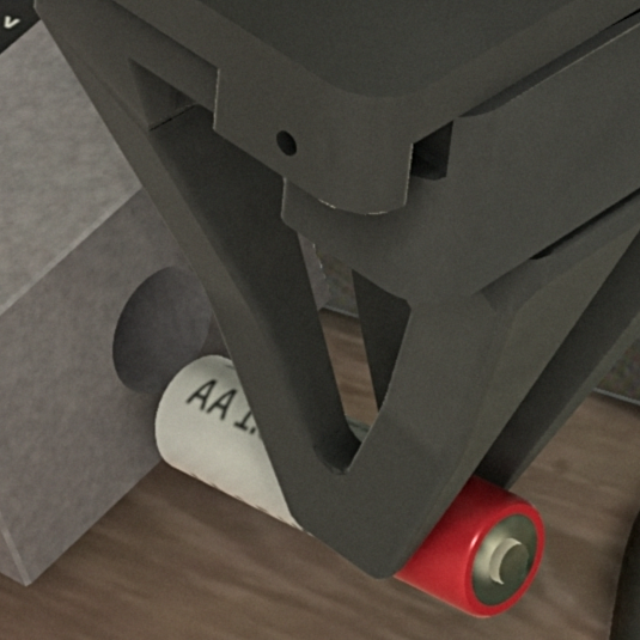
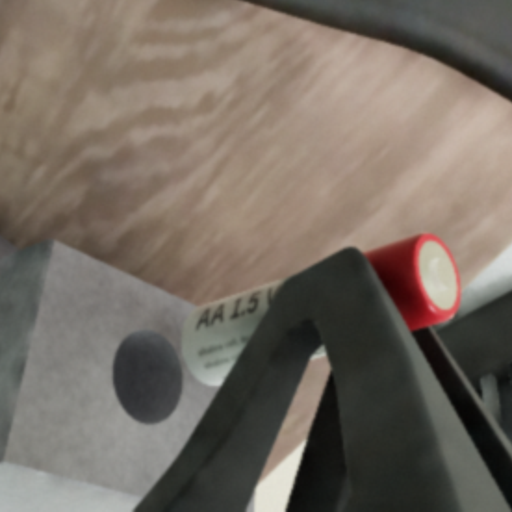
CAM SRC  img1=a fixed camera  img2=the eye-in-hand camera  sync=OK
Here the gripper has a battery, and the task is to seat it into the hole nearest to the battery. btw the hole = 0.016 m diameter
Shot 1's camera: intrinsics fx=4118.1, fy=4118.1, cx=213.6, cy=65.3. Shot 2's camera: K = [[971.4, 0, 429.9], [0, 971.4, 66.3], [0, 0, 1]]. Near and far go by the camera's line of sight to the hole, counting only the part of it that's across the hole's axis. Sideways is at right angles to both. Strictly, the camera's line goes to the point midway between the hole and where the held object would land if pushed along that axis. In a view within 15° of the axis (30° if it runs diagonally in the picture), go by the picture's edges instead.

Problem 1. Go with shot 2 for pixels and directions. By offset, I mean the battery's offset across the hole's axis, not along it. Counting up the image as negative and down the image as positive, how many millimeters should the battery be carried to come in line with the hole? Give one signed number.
+2.0 mm

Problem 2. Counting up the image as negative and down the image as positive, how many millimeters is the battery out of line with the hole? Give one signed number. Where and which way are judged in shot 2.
-2.0 mm

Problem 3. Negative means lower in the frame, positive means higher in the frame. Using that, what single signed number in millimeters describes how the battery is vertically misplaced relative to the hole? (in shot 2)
+2.0 mm

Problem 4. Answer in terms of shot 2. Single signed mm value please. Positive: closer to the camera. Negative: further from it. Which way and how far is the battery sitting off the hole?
-6.7

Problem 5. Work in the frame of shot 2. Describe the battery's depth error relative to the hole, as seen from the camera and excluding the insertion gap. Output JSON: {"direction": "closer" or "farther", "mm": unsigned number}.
{"direction": "farther", "mm": 6.7}
